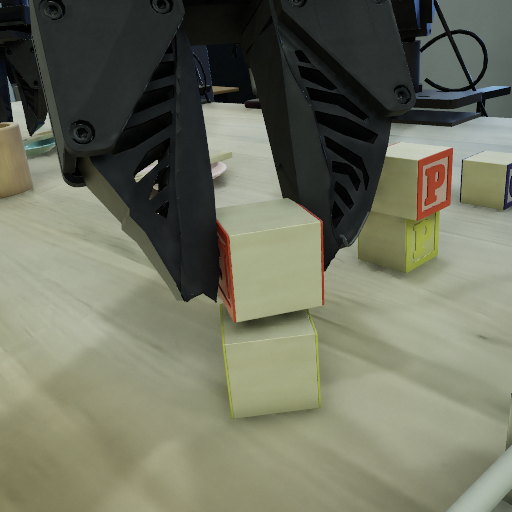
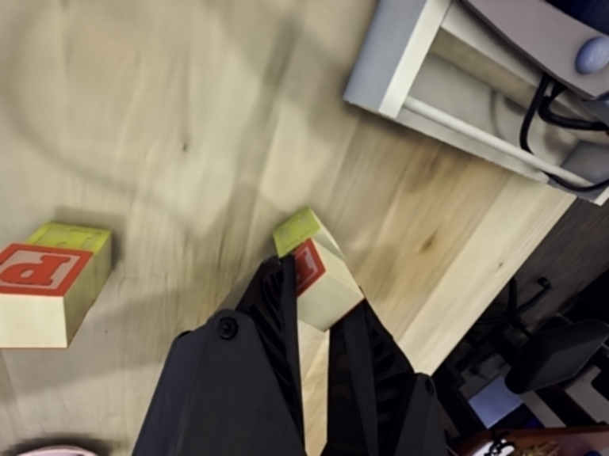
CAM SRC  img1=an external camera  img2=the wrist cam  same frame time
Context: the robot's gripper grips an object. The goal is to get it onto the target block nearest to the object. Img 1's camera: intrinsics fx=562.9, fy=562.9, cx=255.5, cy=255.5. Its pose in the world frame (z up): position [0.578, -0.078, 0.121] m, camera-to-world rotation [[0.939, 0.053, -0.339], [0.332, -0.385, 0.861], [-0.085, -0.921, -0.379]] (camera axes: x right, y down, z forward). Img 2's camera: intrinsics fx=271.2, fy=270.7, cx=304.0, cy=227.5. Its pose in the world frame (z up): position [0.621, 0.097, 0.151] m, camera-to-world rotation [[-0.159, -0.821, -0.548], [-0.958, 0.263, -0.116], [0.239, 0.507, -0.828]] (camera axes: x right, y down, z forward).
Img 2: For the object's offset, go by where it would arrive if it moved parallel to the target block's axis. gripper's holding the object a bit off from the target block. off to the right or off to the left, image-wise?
to the left
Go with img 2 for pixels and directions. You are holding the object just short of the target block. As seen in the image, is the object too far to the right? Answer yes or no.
No
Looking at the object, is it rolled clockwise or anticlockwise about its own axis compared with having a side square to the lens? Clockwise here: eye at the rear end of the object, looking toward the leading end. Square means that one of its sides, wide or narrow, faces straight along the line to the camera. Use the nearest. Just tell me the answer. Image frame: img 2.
anticlockwise
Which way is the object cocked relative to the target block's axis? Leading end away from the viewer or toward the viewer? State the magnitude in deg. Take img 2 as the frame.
1° away
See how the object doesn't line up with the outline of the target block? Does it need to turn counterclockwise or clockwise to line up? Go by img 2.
clockwise
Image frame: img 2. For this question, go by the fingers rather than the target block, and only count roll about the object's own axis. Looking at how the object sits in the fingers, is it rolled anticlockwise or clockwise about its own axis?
clockwise
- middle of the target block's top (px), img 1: [265, 317]
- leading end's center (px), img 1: [266, 295]
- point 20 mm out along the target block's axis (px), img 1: [260, 262]
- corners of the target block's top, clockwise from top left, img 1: [219, 303], [302, 293], [318, 333], [221, 344]
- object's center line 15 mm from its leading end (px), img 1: [264, 254]
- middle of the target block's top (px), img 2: [314, 258]
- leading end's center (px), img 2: [310, 267]
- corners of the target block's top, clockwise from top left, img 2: [279, 258], [320, 228], [346, 259], [308, 285]
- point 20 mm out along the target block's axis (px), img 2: [324, 281]
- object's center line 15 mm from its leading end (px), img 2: [317, 285]
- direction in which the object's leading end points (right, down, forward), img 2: [-0.22, -0.49, 0.84]
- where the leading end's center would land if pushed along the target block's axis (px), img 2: [307, 261]
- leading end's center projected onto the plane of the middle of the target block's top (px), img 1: [268, 311]
